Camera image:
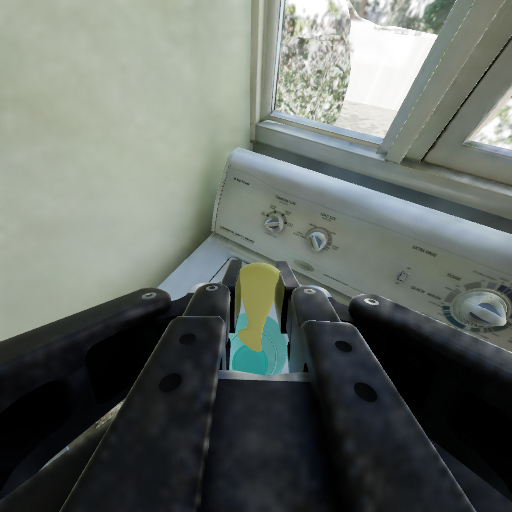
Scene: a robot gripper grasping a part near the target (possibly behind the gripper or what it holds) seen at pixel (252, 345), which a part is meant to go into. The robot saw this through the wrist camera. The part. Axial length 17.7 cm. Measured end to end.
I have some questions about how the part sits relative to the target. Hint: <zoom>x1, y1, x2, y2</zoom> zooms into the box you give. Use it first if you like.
<zoom>190, 280, 340, 430</zoom>
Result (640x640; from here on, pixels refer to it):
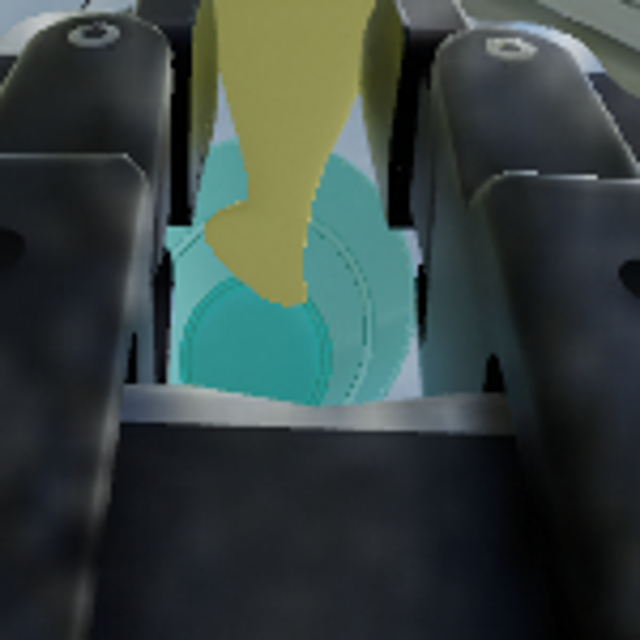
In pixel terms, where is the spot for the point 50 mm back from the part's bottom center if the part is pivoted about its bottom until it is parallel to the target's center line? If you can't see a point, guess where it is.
(295, 257)
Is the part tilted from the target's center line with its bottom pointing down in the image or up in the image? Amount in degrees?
down, 0.4 degrees
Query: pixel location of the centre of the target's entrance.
(266, 279)
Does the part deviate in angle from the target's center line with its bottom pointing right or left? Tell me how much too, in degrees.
right, 1.0 degrees
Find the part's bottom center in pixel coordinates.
(284, 304)
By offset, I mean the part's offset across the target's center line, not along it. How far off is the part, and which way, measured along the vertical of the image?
7.5 mm toward the bottom
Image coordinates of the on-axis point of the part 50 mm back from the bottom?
(291, 256)
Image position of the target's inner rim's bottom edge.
(265, 454)
